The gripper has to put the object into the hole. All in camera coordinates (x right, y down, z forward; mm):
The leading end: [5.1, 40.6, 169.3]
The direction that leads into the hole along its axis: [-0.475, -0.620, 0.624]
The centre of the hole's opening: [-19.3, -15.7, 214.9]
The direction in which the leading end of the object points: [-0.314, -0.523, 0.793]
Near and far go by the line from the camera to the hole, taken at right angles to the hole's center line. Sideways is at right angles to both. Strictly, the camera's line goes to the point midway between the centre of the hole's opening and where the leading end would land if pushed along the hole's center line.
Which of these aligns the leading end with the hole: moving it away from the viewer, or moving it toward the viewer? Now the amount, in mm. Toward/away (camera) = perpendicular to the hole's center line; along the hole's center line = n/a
toward, 3 mm
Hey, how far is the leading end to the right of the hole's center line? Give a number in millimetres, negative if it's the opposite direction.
-15
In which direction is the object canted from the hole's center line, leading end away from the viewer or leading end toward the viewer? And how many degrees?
away, 14°
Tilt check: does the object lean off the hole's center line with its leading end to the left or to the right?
right
